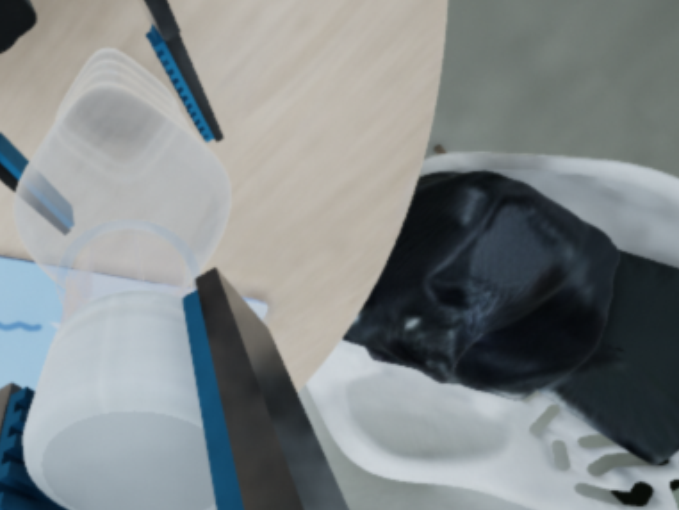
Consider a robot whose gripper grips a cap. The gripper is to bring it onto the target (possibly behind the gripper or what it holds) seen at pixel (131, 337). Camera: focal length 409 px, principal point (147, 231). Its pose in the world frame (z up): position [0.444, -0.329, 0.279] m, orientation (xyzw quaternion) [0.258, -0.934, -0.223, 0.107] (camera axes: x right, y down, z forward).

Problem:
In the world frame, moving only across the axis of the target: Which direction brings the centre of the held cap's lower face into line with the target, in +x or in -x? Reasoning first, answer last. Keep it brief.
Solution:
Move right ≈ -1.8 mm, along [-0.82, -0.57, 0.00]
Move away from the camera ≈ 0.0 mm, along [-0.57, 0.82, 0.00]
x: -1.8 × -0.82 + 0.0 × -0.57 = 1.5 mm
Answer: +x
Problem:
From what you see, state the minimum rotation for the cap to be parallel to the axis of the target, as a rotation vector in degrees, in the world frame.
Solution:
[4, -5, 0]
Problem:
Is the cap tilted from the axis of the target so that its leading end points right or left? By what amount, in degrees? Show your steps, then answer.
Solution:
Leading end at (142, 355)
20 mm back along its center line: (137, 461)
If it were straight, that would be at (153, 460)
The difference has a component of 16.0 px left
At about 7.14 px/mm, that's 16.0 / 7.14 = 2.2 mm
Its back end leans asin(2.2 / 20) = 6° that way, so its leading end points right
Answer: Right, 6 degrees
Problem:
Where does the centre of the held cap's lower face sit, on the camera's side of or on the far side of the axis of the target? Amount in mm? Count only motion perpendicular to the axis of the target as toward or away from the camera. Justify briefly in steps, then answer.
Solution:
Leading end at (142, 355), target at (131, 337)
Gap along the axis ≈ 5.0 mm
Pushed straight on, it lands at (140, 336)
Its miss has a component of 0.1 px towards the camera
Scale that way ≈ 3.92 px/mm
Offset = 0.1 / 3.92 = 0.0 mm
Answer: 0.0 mm
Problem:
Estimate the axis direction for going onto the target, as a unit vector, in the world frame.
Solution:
[0.00, 0.00, -1.00]
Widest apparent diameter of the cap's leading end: 174 px
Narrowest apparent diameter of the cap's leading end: 127 px
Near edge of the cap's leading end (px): (137, 284)
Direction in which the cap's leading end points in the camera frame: [0.03, -0.48, 0.88]
